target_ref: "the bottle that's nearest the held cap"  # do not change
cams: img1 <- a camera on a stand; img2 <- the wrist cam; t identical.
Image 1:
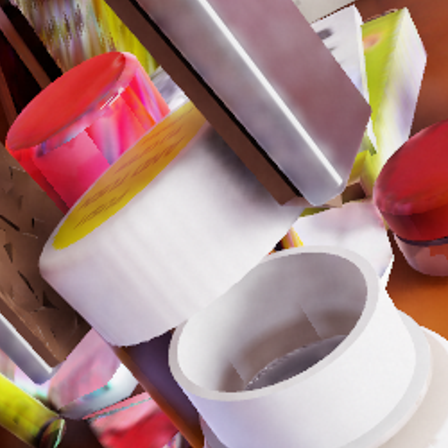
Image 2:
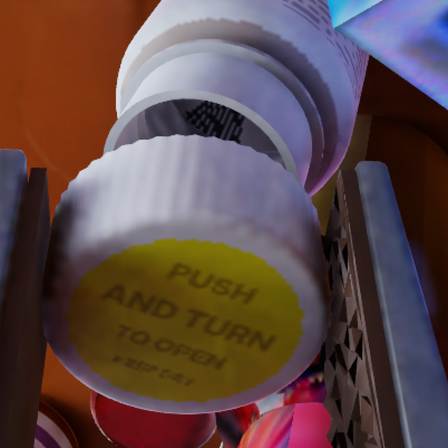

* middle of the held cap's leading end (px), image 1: [206, 247]
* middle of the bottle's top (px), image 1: [266, 318]
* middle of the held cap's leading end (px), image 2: [185, 240]
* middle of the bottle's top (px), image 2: [198, 180]
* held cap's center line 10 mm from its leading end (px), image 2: [185, 295]
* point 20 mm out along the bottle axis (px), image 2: [162, 259]
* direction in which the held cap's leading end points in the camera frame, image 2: [0.02, -0.53, 0.85]
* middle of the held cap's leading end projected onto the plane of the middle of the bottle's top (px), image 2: [210, 184]
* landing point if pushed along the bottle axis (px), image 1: [253, 321]

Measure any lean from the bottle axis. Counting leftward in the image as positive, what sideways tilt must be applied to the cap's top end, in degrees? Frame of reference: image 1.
-10°

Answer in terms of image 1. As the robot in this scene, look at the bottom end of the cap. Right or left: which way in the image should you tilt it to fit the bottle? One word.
left

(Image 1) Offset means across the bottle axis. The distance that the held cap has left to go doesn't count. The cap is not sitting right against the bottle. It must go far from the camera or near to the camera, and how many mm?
Near to the camera, by 1.0 mm.

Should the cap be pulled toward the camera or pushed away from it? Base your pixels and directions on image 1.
pulled

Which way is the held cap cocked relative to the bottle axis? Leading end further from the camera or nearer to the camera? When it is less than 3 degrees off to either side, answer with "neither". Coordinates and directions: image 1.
nearer
